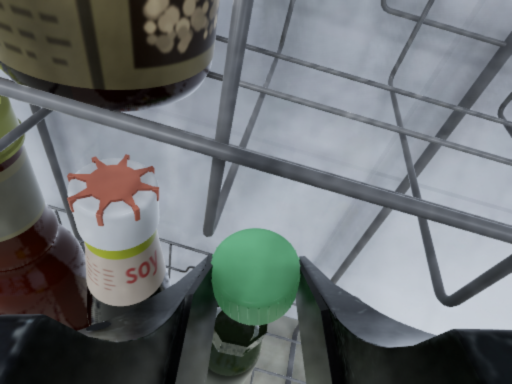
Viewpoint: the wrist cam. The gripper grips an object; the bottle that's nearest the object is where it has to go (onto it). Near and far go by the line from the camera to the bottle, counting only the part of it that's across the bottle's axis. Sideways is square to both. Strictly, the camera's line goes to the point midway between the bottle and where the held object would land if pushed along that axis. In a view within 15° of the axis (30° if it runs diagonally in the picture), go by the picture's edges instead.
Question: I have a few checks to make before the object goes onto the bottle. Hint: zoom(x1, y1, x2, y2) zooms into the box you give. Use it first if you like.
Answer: zoom(140, 224, 300, 384)
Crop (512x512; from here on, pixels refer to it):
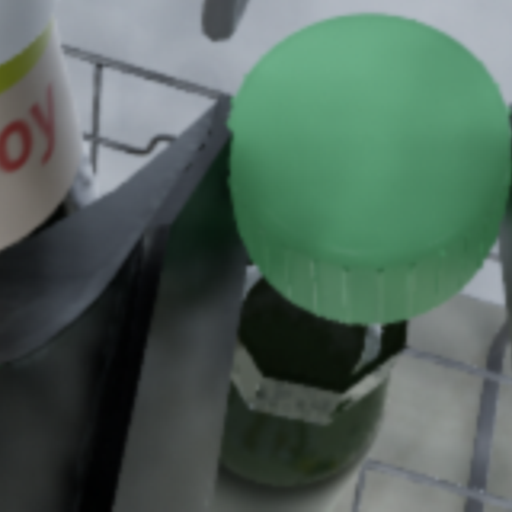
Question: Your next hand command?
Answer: Swing the object's back end 11° right and 4° away from the camera, pivoting on its lower end. Move the object 2 mm towards the camera. Then slide it straight on.
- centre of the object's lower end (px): (368, 191)
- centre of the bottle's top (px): (320, 288)
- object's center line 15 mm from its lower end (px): (369, 134)
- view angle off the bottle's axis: 24°
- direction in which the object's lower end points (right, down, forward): [-0.01, 0.70, 0.72]
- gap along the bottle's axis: 28 mm
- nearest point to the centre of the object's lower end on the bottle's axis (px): (355, 203)
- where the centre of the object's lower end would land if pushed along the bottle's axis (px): (332, 277)
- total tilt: 11°
